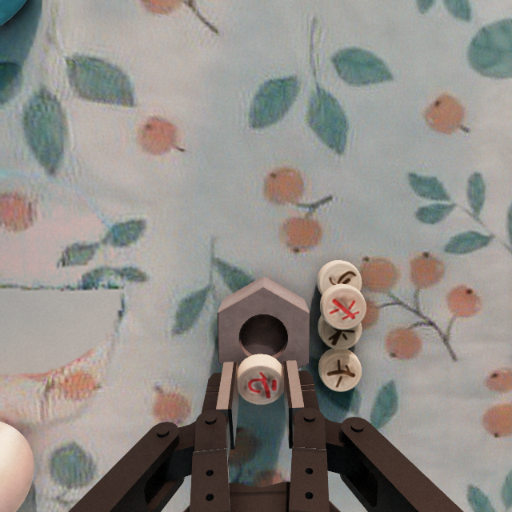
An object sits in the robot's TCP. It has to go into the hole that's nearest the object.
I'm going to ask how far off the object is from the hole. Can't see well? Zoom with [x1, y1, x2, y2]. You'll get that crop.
[170, 290, 330, 450]
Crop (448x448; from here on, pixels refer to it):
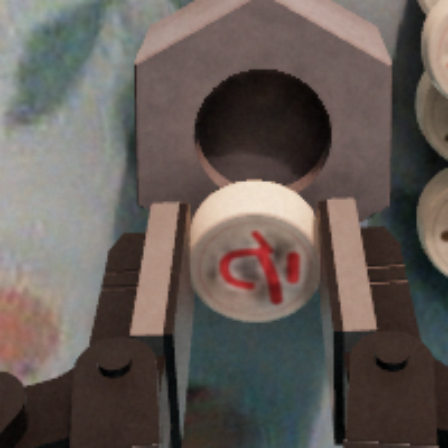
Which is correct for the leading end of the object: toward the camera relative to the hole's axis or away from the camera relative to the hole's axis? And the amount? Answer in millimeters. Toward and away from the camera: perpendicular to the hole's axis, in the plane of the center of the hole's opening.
Away, 17 mm
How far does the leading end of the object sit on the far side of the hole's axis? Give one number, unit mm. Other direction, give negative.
17
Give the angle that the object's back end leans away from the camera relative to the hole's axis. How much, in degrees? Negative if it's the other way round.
12
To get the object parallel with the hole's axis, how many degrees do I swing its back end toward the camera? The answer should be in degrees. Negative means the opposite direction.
12
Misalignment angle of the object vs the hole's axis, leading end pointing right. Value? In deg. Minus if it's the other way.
-1
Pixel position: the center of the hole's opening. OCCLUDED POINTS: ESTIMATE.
(262,135)
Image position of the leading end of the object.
(255,234)
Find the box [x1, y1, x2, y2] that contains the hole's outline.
[194, 69, 331, 201]
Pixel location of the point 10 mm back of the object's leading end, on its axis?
(254,268)
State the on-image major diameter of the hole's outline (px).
138 px
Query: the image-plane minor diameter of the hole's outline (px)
132 px
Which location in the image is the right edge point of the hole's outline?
(331,137)
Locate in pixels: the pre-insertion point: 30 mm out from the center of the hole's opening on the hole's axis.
(261,196)
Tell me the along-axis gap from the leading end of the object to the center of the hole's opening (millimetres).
5 mm
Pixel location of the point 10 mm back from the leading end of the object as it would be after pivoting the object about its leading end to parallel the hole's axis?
(254,258)
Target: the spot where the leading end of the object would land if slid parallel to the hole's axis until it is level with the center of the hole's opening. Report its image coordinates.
(255,223)
